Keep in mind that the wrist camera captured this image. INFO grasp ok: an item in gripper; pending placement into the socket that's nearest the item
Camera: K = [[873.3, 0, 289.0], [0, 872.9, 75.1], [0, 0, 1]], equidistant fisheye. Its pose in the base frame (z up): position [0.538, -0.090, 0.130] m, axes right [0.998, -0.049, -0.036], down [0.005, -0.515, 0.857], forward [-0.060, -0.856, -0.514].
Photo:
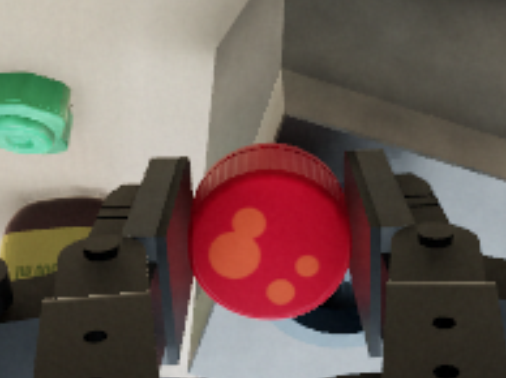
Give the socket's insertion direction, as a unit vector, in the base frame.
[-0.10, -0.63, -0.77]

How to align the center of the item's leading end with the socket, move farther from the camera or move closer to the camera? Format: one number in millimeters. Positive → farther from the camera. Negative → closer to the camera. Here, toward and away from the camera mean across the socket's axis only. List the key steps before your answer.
Leading end at (269, 216), socket at (346, 270)
Gap along the axis ≈ 4.9 mm
Pushed straight in, it lands at (269, 204)
Its miss has a component of 73.7 px closer to the camera
Scale that way ≈ 4.36 px/mm
Offset = 73.7 / 4.36 = 16.9 mm
Answer: 16.9

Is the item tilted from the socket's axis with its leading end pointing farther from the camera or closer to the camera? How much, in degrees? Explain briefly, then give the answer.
If it were straight, the item would be seen about 29° from end-on
It's seen about 22° from end-on
Its back end leans 29 - 22 = 7° closer to the camera, so its leading end points farther from the camera
Answer: 7 degrees farther

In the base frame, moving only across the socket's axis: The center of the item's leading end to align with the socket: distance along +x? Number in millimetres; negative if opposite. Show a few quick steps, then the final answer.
Move right ≈ 13.8 mm, along [0.99, 0.01, -0.13]
Move farther from the camera ≈ 16.9 mm, along [0.09, -0.77, 0.63]
x: 13.8 × 0.99 + 16.9 × 0.09 = 15.2 mm
Answer: 15.2

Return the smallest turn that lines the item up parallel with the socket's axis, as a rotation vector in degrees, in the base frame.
[7, 0, 0]
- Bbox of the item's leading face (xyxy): [191, 142, 347, 286]
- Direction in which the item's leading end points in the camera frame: [-0.04, -0.21, 0.98]
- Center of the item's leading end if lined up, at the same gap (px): (349, 283)
